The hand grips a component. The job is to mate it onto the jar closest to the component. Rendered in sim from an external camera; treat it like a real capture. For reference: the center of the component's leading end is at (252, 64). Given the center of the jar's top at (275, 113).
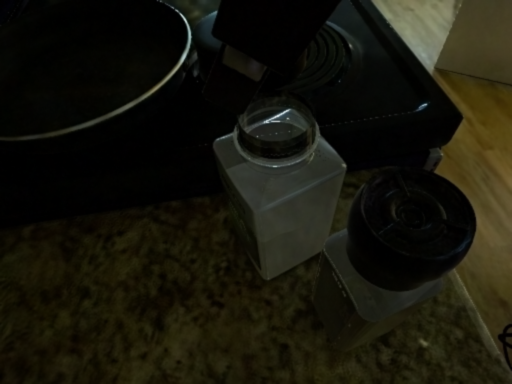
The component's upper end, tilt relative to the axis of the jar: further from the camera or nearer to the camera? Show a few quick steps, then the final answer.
If it were straight, the component would be seen about 57° from end-on
It's seen about 61° from end-on
Its upper end leans 61 - 57 = 4° further from the camera, so its lower end points nearer to the camera
So: Further
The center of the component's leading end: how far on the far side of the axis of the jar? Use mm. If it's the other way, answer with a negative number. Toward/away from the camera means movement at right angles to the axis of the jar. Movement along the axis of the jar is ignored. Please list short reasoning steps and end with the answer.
Lower end at (252, 64), jar at (275, 113)
Gap along the axis ≈ 35.5 mm
Pushed straight on, it lands at (257, 117)
Its miss has a component of 2.0 px nearer to the camera
Scale that way ≈ 1.12 px/mm
Offset = 2.0 / 1.12 = 1.8 mm
So: -1.8
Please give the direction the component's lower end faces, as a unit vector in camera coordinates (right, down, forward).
[0.09, 0.63, 0.77]
